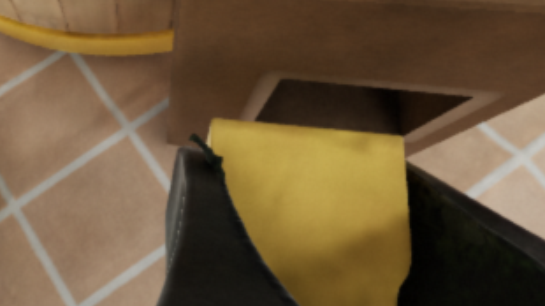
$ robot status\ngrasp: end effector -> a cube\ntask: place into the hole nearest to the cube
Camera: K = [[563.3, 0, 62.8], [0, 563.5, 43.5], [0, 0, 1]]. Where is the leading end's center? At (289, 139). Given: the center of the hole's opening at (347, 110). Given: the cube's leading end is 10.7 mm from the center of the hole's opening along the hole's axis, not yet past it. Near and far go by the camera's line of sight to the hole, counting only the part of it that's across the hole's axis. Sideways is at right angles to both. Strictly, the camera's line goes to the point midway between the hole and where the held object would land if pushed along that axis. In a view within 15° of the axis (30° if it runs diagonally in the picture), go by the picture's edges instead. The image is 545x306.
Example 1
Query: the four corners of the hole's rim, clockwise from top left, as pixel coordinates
(281, 78), (476, 96), (401, 137), (253, 121)
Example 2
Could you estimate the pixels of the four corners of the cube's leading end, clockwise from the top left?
(211, 117), (405, 134), (352, 158), (205, 143)
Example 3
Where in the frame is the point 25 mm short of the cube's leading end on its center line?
(287, 262)
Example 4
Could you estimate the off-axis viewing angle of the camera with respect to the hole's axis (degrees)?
74°
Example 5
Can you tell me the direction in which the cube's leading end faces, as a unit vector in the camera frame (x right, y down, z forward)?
[0.13, -0.95, 0.29]
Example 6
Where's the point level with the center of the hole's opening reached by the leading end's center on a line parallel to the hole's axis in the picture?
(289, 92)
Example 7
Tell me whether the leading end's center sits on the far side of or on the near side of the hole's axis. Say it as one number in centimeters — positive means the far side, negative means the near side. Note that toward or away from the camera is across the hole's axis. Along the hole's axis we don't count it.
-1.3
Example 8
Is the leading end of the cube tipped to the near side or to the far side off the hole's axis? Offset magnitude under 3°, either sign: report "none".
near side
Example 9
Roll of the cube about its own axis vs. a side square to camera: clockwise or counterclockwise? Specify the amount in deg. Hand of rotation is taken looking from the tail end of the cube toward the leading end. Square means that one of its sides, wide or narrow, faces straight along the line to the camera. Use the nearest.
clockwise, 9°
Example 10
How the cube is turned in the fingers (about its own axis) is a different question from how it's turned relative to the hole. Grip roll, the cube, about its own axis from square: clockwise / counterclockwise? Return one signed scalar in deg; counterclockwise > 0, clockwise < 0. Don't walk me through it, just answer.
13
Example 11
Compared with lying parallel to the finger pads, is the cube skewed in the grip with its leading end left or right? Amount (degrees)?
right, 5°
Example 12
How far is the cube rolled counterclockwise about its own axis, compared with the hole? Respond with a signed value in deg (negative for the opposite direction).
2
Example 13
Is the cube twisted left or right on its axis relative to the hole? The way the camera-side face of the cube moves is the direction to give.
left
